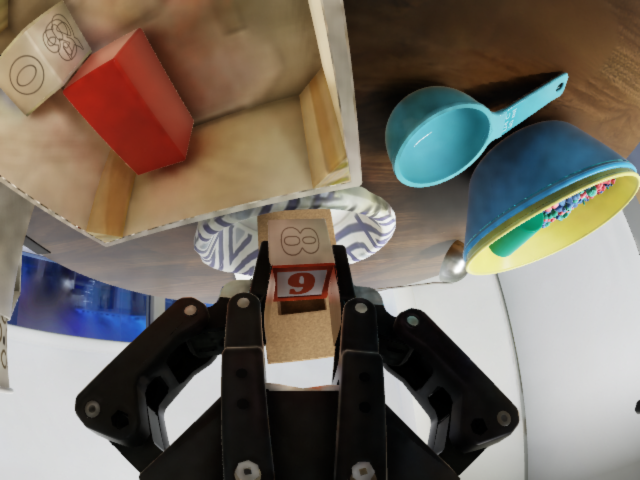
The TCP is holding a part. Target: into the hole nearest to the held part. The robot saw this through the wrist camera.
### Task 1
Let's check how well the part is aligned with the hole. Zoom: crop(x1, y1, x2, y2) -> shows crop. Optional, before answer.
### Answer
crop(230, 190, 370, 330)
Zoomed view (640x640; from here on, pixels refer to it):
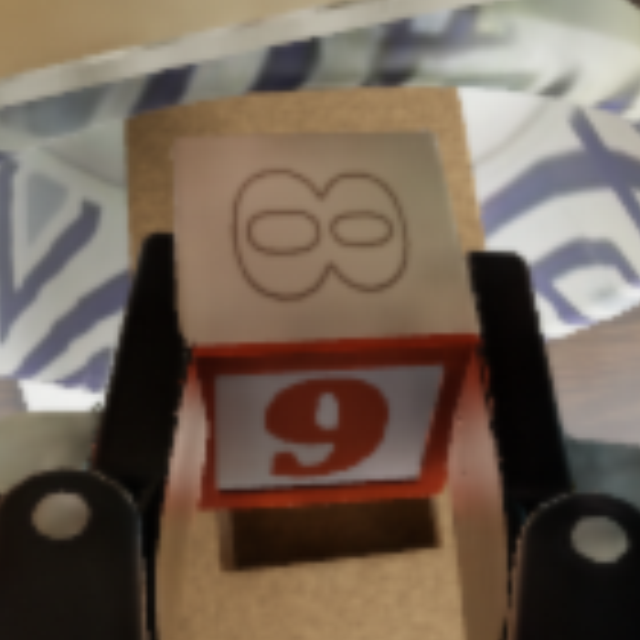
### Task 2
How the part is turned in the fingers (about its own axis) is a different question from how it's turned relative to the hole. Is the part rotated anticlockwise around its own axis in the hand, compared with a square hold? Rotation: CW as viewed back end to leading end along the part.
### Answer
Yes
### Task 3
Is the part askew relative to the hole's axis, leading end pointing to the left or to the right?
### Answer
Left
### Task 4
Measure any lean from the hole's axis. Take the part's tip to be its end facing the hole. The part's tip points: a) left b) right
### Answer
a
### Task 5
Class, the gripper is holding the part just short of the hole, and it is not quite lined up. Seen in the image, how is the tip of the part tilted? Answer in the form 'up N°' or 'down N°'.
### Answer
down 18°
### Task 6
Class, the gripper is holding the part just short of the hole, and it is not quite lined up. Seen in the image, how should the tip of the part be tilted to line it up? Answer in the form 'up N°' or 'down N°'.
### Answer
up 18°
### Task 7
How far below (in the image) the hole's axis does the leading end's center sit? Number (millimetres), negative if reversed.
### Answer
-0.2
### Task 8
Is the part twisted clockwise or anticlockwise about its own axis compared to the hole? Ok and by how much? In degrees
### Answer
0°
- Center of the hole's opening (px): x=319, y=450
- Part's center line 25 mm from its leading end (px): x=316, y=256
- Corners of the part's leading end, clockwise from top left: x=176, y=302, x=405, y=293, x=444, y=496, x=187, y=512
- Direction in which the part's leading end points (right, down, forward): [-0.12, 0.67, 0.74]
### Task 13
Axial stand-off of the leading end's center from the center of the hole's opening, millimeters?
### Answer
Can't tell exactly when looking along the axis: roughly 10 to 28 mm. A side view would settle it.
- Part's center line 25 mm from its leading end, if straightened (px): x=284, y=324
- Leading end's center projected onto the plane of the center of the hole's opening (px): x=318, y=449
